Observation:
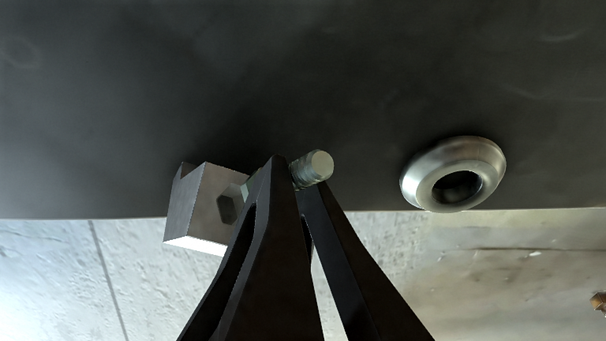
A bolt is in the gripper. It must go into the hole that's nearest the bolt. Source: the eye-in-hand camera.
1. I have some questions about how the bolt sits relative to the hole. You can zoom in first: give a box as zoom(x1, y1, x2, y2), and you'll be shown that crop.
zoom(170, 130, 360, 320)
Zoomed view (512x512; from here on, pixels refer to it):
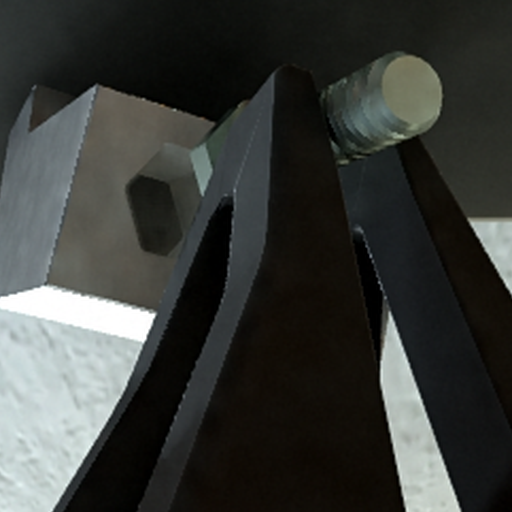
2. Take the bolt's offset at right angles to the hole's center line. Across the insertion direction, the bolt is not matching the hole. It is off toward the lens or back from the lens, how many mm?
Back from the lens, 3.9 mm.
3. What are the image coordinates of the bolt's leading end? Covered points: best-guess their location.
[245, 170]
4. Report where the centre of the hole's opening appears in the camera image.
[183, 204]
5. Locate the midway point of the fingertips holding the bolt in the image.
[315, 111]
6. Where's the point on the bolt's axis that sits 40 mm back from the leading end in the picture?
[397, 97]
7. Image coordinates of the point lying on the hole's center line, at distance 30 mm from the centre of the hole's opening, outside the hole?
[274, 171]
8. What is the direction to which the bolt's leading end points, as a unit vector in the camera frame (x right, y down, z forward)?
[-0.45, 0.22, 0.86]
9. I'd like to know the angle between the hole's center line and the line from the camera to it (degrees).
21 deg
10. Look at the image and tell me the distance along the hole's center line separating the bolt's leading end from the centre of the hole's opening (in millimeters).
13.8 mm
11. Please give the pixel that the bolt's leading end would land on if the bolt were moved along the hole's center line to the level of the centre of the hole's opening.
[206, 185]
